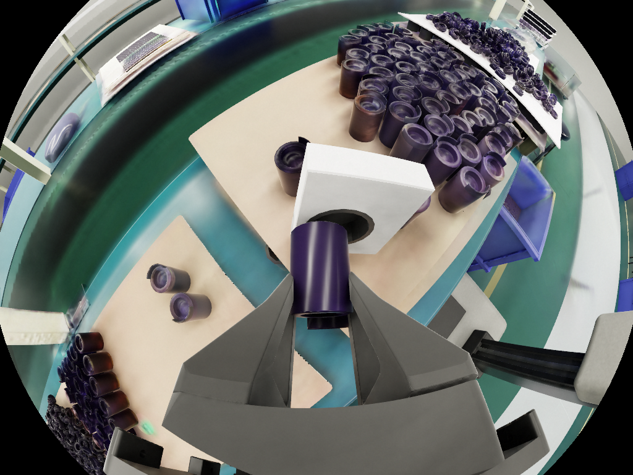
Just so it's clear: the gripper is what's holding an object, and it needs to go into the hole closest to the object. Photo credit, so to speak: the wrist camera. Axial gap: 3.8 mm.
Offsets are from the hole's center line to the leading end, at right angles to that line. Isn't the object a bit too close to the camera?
Yes
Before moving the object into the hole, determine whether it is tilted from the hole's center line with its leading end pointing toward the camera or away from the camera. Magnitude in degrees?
Toward, 3.3 degrees
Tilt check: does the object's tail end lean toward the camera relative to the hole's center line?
No
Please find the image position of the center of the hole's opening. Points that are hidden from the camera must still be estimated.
(339, 229)
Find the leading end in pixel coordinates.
(318, 234)
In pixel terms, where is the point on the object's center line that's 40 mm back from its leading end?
(321, 309)
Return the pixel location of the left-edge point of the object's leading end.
(290, 235)
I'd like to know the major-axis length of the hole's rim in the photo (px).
61 px
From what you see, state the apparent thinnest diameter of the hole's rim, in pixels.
31 px
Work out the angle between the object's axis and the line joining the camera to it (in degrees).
64.1 degrees
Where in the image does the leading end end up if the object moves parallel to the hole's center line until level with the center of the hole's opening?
(318, 228)
